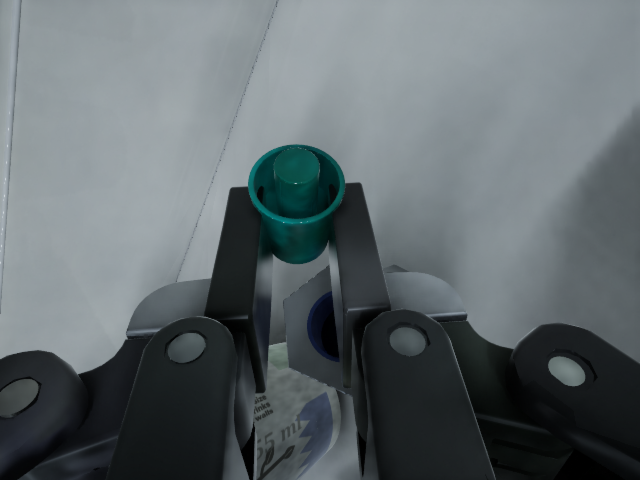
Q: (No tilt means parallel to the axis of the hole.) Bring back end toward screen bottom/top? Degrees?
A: Toward screen bottom, 6°
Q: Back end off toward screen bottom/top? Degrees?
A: Toward screen top, 6°
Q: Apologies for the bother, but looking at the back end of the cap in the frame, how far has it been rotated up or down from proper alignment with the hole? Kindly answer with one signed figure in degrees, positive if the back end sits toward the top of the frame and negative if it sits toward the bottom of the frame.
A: +6°
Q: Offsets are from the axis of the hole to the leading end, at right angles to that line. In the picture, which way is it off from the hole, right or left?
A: left
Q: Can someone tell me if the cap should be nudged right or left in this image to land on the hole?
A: It should be nudged right.
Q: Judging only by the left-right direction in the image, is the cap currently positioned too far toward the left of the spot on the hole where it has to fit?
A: Yes
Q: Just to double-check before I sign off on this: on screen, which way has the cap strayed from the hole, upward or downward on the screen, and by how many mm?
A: Upward, 16.1 mm
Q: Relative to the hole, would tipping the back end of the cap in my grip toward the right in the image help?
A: No
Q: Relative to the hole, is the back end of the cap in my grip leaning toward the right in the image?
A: Yes
